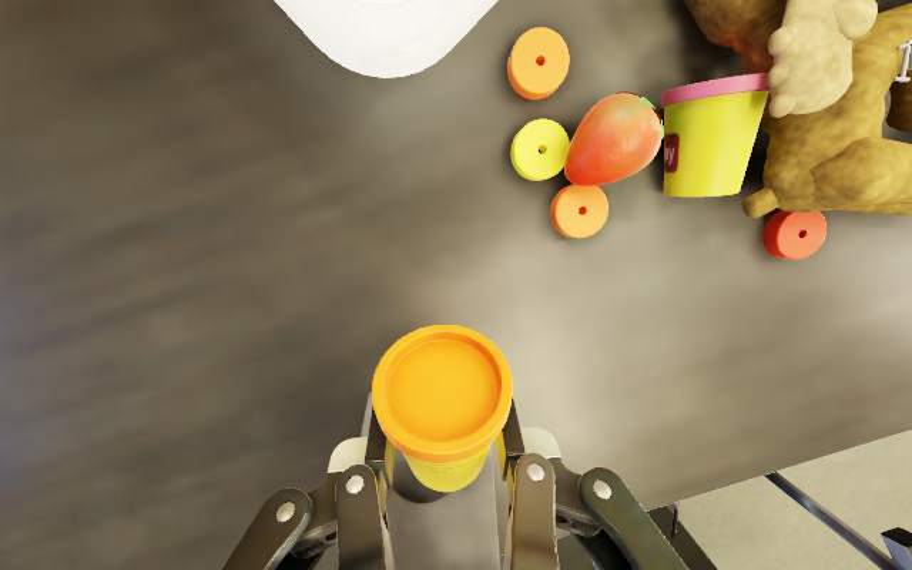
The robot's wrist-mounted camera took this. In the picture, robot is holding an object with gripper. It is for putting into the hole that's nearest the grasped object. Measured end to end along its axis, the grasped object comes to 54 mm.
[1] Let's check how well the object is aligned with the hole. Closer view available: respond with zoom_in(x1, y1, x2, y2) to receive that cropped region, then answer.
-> zoom_in(290, 300, 560, 570)
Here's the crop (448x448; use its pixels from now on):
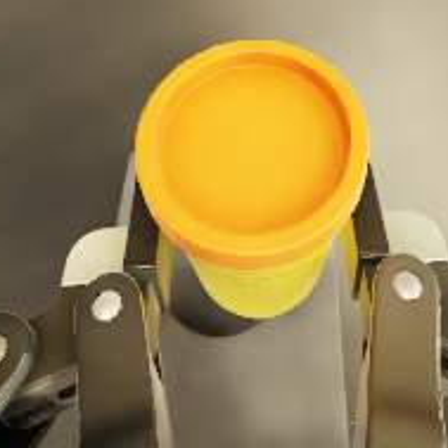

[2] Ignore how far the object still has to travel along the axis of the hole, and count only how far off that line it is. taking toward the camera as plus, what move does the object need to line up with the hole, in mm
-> -5 mm

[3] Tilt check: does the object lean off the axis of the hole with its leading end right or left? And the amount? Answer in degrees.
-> 0°

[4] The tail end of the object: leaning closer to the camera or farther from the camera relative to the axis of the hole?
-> farther

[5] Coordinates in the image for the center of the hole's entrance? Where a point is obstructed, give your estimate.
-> [223, 252]

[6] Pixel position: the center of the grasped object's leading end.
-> [259, 240]

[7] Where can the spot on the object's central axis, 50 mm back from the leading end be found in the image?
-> [252, 139]

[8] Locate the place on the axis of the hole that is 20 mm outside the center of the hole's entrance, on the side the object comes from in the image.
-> [218, 228]

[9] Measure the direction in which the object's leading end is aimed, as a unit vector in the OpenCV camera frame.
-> [0.01, 0.76, 0.65]

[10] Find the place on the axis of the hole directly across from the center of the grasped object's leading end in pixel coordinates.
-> [219, 230]

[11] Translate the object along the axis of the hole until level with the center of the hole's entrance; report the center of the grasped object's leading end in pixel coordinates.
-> [260, 262]

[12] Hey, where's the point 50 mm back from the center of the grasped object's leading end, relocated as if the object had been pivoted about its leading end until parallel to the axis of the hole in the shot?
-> [256, 157]

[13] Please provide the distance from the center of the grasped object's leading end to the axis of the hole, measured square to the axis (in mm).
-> 12 mm
